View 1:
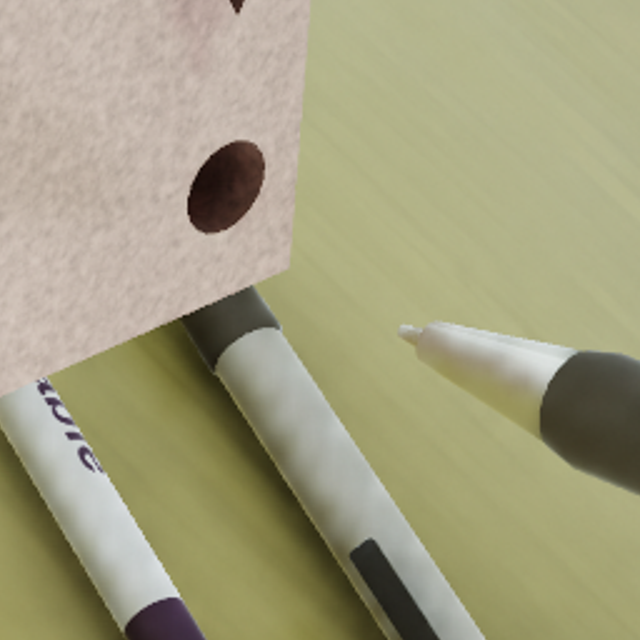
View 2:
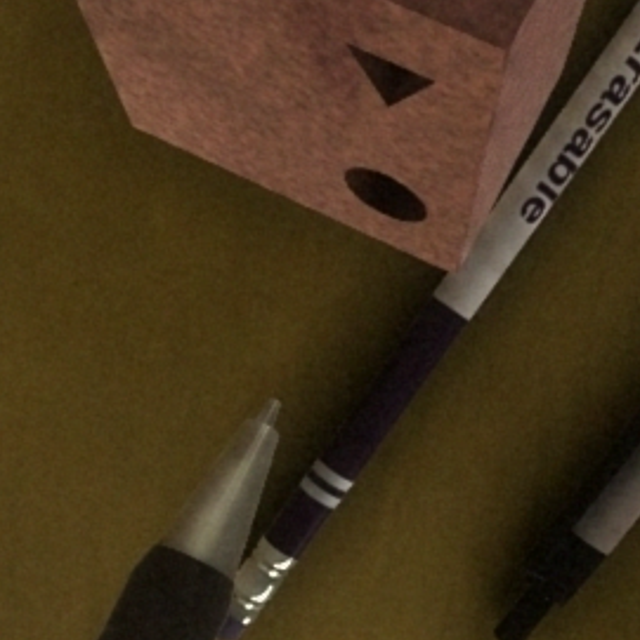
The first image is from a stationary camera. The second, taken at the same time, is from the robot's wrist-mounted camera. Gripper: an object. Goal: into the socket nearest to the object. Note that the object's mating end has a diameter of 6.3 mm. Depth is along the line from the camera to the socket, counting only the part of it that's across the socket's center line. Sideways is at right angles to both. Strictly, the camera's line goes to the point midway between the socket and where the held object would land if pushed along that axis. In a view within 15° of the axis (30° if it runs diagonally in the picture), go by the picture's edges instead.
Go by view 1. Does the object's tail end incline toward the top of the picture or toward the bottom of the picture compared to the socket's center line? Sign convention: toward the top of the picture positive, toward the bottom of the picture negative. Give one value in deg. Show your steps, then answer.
Leading end at [402, 331]
20 mm back along its center line: [588, 406]
If it were straight, that would be at [575, 442]
The difference has a component of 37.3 px toward the top of the picture
At about 12.36 px/mm, that's 37.3 / 12.36 = 3.0 mm
Its tail end leans asin(3.0 / 20) = 9° that way, so its leading end points toward the bottom of the picture
=> +9

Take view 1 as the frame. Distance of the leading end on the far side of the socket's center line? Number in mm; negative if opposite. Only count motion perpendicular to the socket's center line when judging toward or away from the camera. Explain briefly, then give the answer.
View 1: leading end at [402, 331], socket at [226, 187]
View 2: leading end at [275, 401], socket at [385, 195]
Let g be the gap along the axis, d the offset away from view 1's camera, and s the offset downward in view 1
s ≈ 2.3 mm
In view 1 it looks 19.3 mm out along the axis: 0.79 g + 0.62 d = 19.3
In view 2 it looks 0.0 mm across the axis (right is positive): 0.86 d - 0.52 s = 0.0
Solving: g = 23.3 mm, d = 1.4 mm
=> +1.4
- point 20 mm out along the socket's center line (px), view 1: [381, 285]
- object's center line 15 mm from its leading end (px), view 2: [211, 532]
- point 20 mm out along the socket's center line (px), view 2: [293, 367]
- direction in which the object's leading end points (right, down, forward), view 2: [0.41, -0.87, 0.27]
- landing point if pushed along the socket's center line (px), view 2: [380, 204]
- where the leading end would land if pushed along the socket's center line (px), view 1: [220, 214]

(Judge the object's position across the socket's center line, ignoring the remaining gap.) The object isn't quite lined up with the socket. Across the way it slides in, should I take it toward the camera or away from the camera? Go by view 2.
toward
